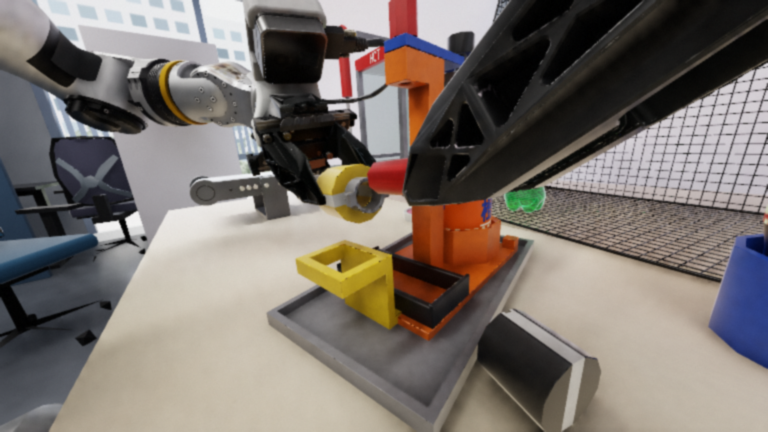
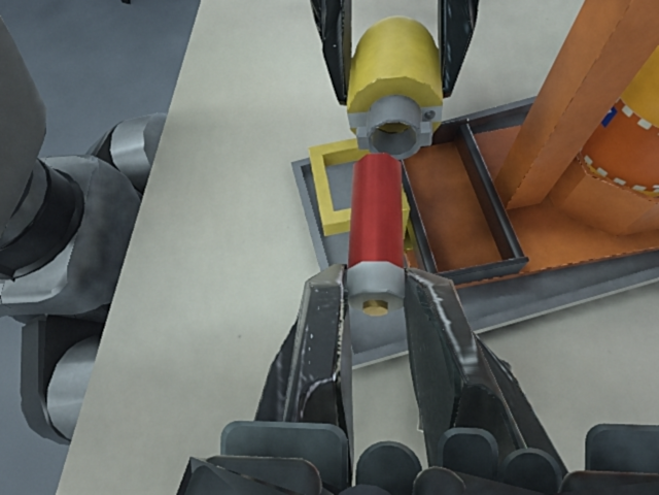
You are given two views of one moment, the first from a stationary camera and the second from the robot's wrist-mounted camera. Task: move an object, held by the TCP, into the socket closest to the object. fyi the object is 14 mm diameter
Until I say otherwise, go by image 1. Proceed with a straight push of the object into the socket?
No. Shift the object 9 mm toward the bottom of the picture and 7 mm further from the camera. Then guide it straight in.
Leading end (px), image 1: (380, 177)
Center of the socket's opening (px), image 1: (370, 195)
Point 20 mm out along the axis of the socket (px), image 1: (390, 197)
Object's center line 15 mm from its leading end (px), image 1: (399, 176)
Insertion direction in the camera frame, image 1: [-0.53, -0.12, 0.84]
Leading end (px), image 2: (377, 168)
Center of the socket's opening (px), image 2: (393, 141)
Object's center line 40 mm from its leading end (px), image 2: (375, 289)
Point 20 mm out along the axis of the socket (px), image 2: (393, 186)
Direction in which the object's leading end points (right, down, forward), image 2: [0.07, -0.86, 0.51]
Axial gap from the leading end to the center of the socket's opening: 22 mm
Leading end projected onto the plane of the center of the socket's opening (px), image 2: (379, 118)
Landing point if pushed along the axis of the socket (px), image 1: (359, 177)
